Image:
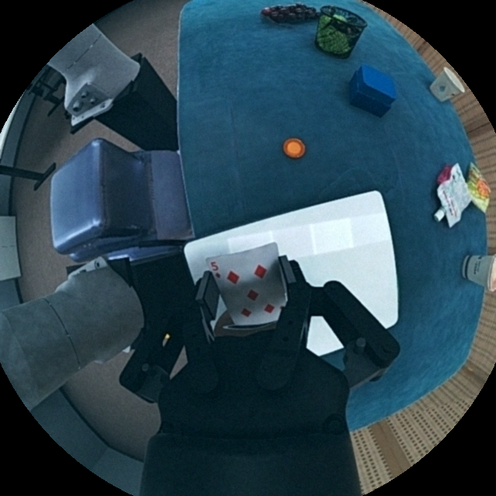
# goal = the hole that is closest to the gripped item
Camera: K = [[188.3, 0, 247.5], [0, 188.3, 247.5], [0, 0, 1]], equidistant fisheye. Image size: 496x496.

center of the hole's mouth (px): x=254, y=325
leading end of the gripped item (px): x=261, y=322
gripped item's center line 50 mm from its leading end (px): x=251, y=287
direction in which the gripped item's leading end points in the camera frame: [0.22, 0.84, 0.49]
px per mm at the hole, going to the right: 0.9
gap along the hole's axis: 7.6 mm
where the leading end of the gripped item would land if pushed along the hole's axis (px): x=263, y=327
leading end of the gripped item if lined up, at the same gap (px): x=252, y=320
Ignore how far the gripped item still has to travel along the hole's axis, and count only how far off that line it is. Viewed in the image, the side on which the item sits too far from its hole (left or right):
Right
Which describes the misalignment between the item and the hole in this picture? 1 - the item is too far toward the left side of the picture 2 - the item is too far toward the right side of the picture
2
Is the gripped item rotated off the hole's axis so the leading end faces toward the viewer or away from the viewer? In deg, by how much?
away, 4 degrees
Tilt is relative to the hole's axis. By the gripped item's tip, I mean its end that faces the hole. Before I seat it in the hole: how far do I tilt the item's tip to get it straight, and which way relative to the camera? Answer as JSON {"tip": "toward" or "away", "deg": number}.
{"tip": "toward", "deg": 4}
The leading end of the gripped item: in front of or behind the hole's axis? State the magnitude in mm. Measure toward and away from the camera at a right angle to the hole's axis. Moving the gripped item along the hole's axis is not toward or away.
in front, 6.2 mm
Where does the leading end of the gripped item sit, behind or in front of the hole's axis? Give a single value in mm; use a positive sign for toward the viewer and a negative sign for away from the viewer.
6.2
